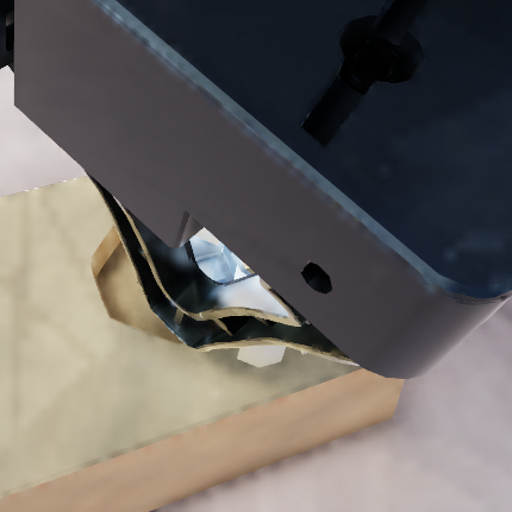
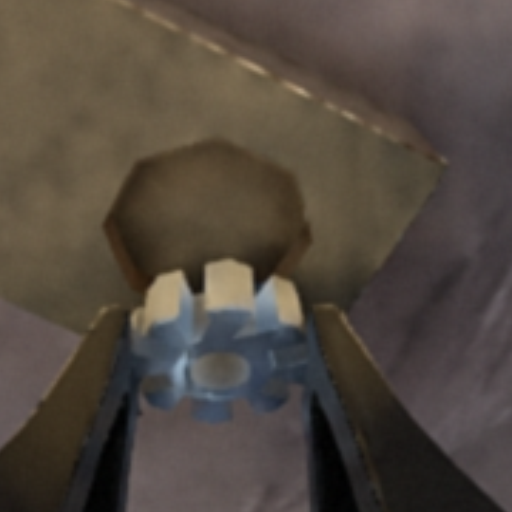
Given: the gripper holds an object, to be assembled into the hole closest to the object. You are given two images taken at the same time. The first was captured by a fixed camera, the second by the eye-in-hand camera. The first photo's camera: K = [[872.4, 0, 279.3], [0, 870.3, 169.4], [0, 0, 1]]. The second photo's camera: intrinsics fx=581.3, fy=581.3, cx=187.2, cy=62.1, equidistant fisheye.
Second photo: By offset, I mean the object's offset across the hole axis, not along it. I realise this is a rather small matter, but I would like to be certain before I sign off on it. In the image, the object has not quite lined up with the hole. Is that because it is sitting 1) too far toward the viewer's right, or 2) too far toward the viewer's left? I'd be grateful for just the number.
1
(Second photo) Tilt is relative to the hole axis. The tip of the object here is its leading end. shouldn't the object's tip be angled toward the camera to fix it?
no
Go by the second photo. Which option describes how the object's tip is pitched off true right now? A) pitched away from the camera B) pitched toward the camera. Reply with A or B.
B
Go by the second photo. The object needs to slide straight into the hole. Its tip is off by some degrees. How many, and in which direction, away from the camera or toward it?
6 degrees, toward the camera.
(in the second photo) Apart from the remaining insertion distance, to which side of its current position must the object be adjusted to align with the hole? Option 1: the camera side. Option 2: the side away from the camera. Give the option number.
1
